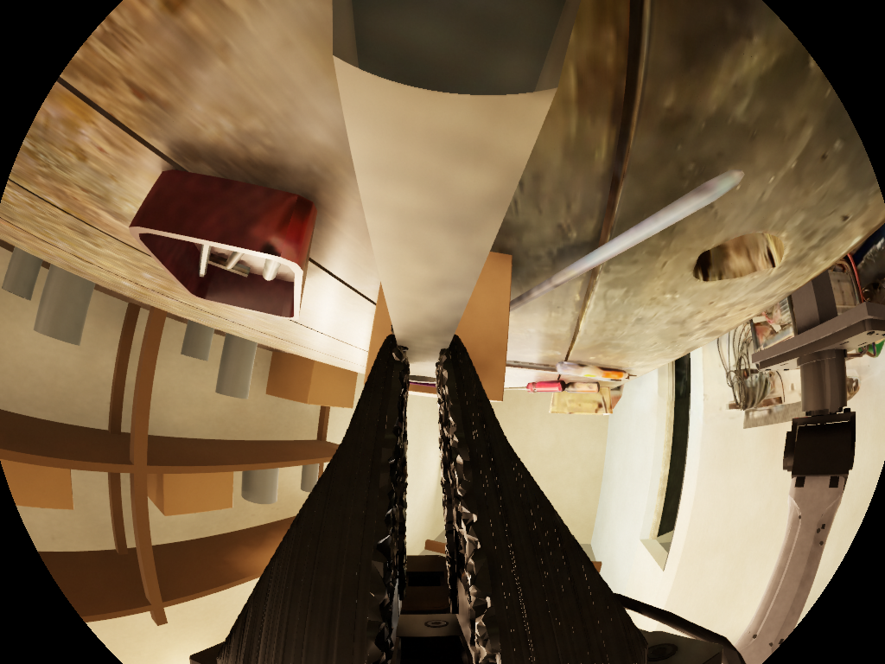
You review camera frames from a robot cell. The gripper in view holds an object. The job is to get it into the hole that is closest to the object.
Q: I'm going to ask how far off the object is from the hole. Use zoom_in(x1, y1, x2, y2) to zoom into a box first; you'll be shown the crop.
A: zoom_in(320, 310, 490, 480)
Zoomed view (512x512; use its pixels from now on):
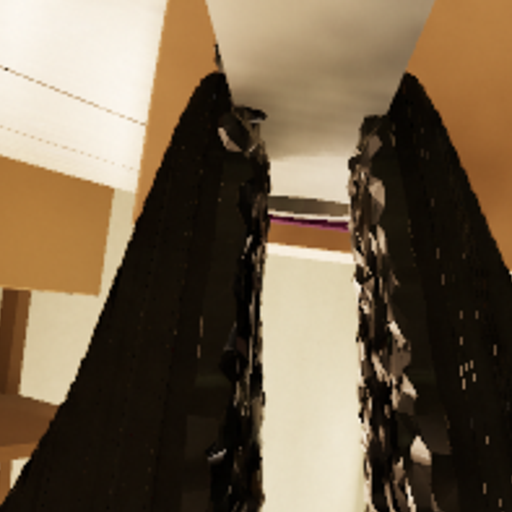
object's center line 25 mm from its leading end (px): (306, 160)
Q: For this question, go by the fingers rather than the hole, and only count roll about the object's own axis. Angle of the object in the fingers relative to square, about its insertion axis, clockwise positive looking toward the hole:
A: +5.6°
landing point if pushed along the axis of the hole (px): (303, 198)
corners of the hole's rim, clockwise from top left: (267, 158), (443, 180), (436, 239), (259, 217)
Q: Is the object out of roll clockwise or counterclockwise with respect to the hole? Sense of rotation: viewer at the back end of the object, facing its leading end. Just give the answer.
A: counterclockwise
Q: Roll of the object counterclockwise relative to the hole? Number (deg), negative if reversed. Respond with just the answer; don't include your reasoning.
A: 2.0
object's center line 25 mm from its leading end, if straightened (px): (304, 173)
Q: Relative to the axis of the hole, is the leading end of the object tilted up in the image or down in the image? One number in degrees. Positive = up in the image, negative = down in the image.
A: -3.0
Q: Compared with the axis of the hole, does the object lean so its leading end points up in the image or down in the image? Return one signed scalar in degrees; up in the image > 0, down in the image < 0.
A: -3.0
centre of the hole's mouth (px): (352, 199)
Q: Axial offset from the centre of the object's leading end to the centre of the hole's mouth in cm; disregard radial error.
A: Unclear from nearly end-on: probably 0 to 0.9 cm. A look from the side would help.
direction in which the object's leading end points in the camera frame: [-0.08, 0.27, 0.96]
